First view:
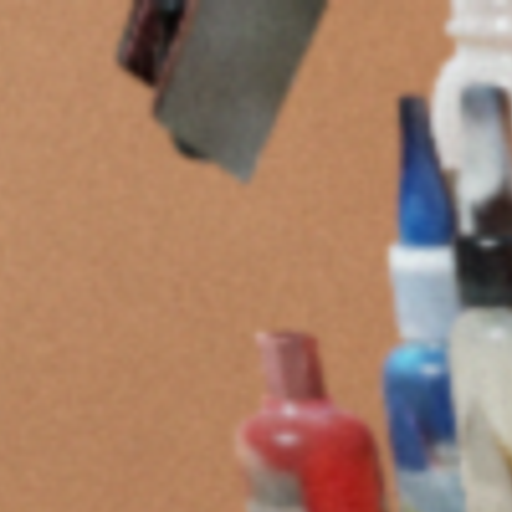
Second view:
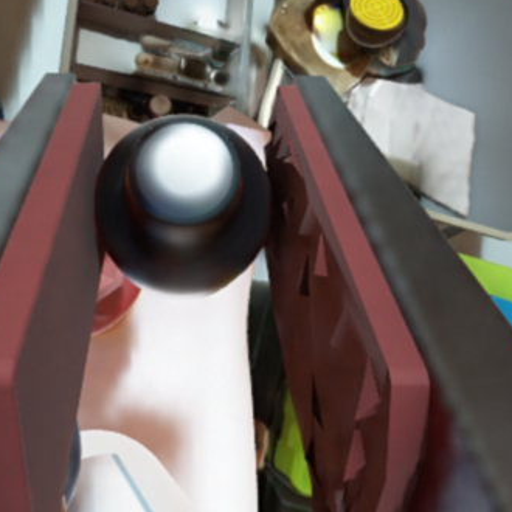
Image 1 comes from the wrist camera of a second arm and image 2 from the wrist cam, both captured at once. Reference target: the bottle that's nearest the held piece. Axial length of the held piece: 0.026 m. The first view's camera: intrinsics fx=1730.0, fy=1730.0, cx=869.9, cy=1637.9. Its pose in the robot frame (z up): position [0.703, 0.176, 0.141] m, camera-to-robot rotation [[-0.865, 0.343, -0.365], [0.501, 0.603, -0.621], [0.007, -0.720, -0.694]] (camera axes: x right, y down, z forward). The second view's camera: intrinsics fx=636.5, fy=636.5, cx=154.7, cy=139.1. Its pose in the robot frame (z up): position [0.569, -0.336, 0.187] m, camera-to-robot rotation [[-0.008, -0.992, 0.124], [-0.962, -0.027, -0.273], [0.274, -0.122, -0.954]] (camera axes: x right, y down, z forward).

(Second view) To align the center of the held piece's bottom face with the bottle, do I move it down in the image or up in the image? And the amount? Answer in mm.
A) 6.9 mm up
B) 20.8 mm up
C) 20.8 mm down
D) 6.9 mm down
D

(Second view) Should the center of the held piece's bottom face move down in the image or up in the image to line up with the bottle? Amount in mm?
6.9 mm down

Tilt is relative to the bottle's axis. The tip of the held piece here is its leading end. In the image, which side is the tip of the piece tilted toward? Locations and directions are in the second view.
Right

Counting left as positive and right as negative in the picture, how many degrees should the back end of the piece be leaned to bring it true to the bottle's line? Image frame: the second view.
-17°

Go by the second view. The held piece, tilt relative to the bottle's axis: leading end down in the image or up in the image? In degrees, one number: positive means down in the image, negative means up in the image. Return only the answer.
+9
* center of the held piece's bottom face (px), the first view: (215,142)
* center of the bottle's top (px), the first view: (286,336)
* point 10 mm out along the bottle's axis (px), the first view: (277,285)
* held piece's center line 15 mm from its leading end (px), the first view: (194,60)
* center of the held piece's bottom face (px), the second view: (181,221)
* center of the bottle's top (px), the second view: (87,261)
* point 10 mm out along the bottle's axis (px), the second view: (97,264)
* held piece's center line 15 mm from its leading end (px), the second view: (182,199)
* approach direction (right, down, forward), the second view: [-0.27, 0.12, 0.95]
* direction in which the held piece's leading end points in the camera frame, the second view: [0.03, 0.27, 0.96]
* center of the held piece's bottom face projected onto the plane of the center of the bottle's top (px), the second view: (117,221)
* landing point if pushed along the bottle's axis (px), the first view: (252,335)
